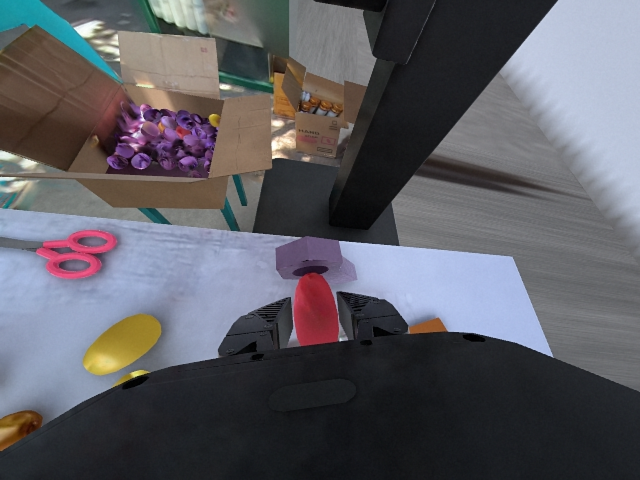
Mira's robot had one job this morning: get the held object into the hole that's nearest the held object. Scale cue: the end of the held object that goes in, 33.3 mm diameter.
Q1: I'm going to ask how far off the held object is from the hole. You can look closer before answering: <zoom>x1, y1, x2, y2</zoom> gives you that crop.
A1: <zoom>260, 220, 380, 340</zoom>
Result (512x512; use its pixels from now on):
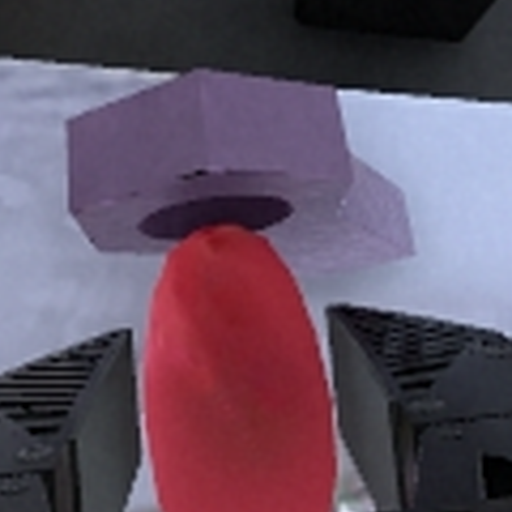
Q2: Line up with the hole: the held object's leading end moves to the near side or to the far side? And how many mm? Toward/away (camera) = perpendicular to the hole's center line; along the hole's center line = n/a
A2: Can't tell exactly from this view: somewhere between 18 mm to the near side and 3 mm to the near side. A closer look or another angle would help.
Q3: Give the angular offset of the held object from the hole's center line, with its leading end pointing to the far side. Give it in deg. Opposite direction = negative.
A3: 0
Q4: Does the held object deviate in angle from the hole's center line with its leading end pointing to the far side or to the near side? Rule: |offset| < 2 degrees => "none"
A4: none
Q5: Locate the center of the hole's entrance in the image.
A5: (216, 219)
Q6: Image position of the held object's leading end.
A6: (216, 229)
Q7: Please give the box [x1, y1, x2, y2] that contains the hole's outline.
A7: [137, 194, 294, 241]
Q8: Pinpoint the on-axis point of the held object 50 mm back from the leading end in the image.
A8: (245, 471)
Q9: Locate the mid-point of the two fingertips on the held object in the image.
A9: (235, 379)
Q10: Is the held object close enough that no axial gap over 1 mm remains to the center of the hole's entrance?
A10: yes
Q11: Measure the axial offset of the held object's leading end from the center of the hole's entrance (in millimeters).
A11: 1 mm
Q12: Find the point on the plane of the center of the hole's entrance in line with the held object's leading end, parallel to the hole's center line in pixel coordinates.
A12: (216, 227)
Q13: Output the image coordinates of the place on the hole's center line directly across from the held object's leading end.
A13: (216, 222)
